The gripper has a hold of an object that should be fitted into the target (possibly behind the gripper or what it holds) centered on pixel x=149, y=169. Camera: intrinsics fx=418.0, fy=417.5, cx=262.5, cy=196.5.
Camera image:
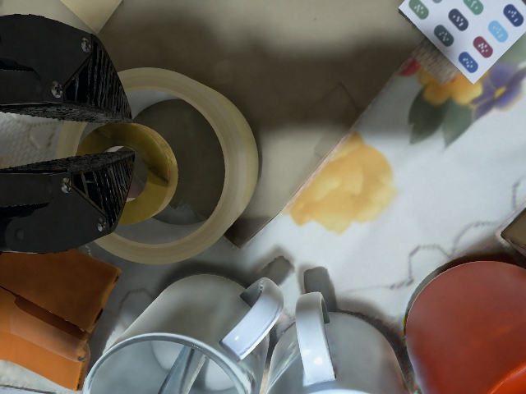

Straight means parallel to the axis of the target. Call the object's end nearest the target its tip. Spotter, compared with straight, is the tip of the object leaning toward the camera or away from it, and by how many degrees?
Toward the camera, 3°

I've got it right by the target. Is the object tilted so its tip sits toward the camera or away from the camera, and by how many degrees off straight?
Tip toward the camera, 3°

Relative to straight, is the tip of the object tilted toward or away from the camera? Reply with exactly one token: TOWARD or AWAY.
TOWARD

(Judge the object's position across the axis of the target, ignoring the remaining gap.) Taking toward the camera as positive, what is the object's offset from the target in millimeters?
-7.0 mm
